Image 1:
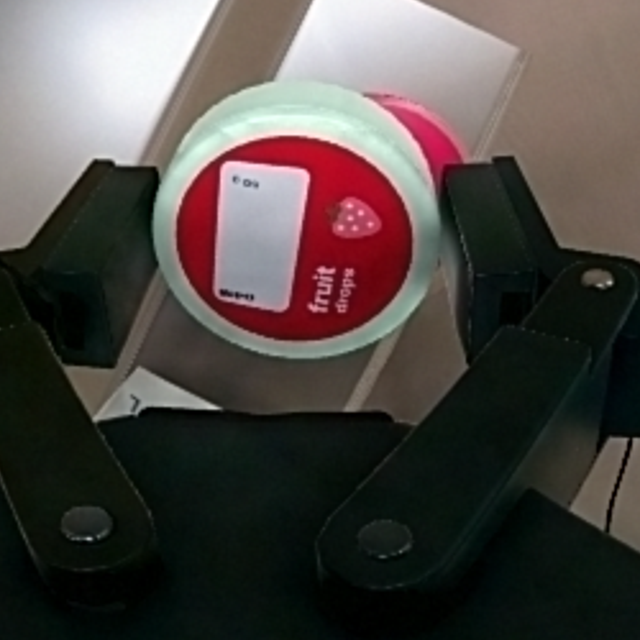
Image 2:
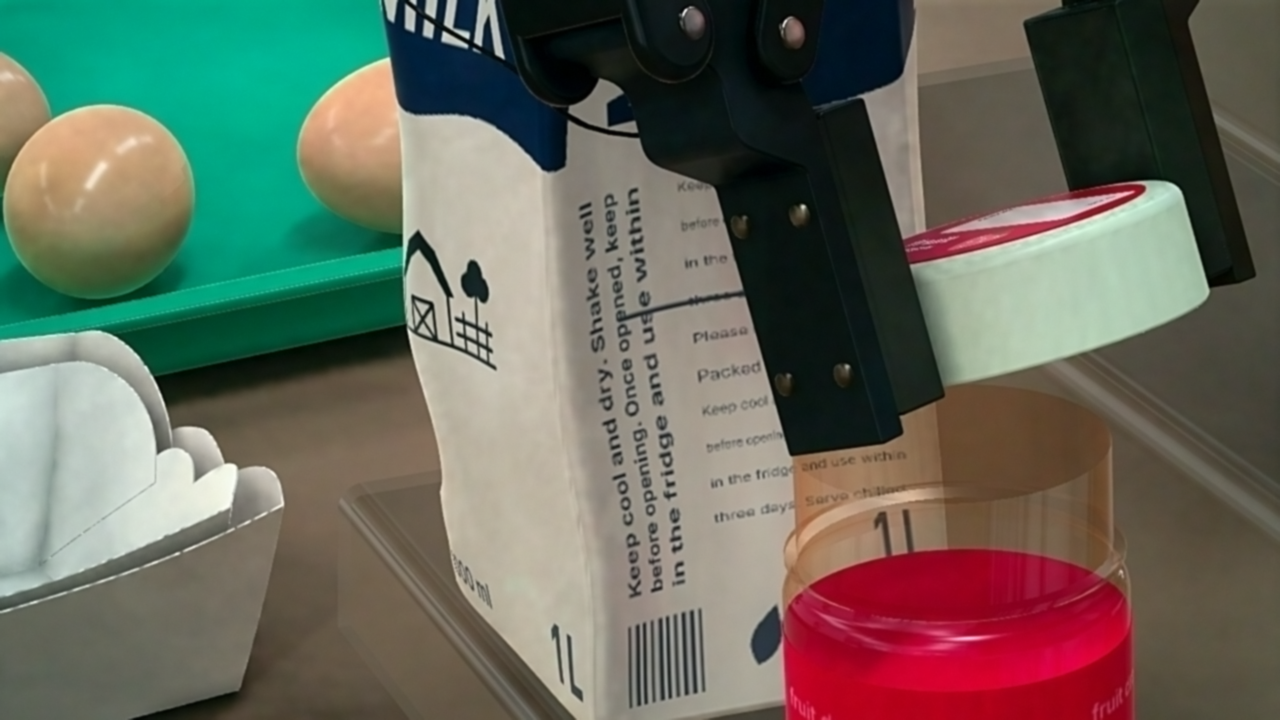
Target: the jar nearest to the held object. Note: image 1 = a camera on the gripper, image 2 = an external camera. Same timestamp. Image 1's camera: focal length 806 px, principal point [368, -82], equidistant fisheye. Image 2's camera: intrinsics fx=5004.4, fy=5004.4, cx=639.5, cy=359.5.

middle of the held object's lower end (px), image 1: [300, 206]
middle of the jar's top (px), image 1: [377, 208]
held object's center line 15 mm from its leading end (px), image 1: [295, 239]
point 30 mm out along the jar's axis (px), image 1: [387, 228]
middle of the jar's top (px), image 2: [951, 440]
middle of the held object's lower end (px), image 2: [1030, 341]
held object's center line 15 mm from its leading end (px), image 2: [1004, 245]
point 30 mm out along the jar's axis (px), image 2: [943, 250]
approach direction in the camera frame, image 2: [0.06, 0.93, 0.36]
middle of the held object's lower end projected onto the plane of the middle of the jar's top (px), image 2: [1032, 409]
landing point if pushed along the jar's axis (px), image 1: [302, 200]
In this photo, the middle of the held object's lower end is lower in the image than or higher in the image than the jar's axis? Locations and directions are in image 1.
higher
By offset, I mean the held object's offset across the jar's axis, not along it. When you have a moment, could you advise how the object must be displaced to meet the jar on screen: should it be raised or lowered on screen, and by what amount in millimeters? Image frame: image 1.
Lowered, 1.8 mm
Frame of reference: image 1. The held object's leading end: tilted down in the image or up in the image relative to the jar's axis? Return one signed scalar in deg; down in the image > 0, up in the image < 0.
-18
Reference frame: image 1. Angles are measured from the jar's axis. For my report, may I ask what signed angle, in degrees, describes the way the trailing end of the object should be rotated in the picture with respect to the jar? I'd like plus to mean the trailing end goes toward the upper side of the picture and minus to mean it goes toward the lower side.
+18°
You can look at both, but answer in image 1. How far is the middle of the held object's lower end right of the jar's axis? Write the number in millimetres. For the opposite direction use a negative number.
-16.5
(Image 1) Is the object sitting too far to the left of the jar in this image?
Yes
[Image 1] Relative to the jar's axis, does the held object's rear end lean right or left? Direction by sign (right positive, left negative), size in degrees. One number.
-1
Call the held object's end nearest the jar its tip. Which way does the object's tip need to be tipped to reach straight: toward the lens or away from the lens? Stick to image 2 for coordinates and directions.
Away from the lens, by 13°.
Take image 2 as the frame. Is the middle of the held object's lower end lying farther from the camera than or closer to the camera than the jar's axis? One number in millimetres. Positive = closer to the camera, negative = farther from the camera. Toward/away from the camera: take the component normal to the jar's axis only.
-11.2
